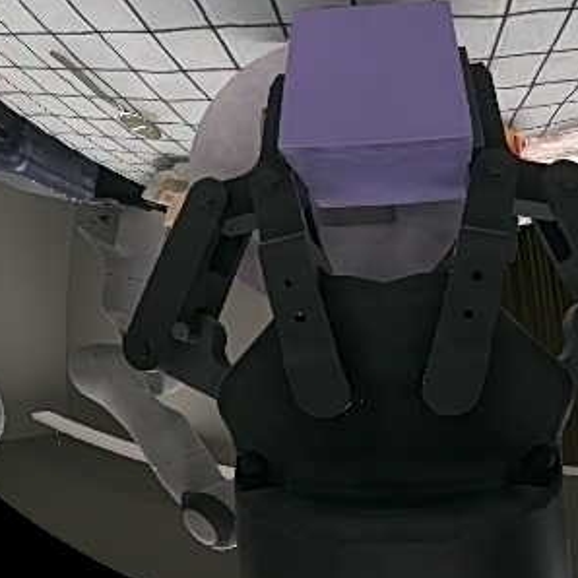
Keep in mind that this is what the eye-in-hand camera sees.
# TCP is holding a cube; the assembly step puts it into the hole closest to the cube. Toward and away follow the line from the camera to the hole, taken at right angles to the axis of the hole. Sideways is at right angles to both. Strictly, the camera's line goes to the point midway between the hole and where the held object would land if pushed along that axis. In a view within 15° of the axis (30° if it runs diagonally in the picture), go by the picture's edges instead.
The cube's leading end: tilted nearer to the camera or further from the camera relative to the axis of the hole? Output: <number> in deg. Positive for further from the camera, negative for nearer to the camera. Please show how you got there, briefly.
Leading end at (389, 145)
50 mm back along its center line: (375, 64)
If it were straight, that would be at (380, 88)
The difference has a component of 25.9 px further from the camera
At about 3.39 px/mm, that's 25.9 / 3.39 = 7.6 mm
Its rear end leans asin(7.6 / 50) = 9° that way, so its leading end points nearer to the camera
Answer: -9
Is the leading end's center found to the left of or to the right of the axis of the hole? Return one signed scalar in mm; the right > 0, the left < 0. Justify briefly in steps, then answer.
Leading end at (389, 145), hole at (323, 164)
Gap along the axis ≈ 13.2 mm
Pushed straight in, it lands at (390, 154)
Its miss has a component of 65.8 px to the right
Scale that way ≈ 2.58 px/mm
Offset = 65.8 / 2.58 = 25.5 mm
Answer: 25.5
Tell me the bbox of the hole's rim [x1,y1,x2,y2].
[255, 102, 396, 225]
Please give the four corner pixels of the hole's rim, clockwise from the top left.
(261, 107), (388, 102), (396, 223), (255, 225)
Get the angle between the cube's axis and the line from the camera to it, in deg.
26°
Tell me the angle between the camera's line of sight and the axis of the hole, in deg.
18°
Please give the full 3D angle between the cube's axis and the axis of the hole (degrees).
9°
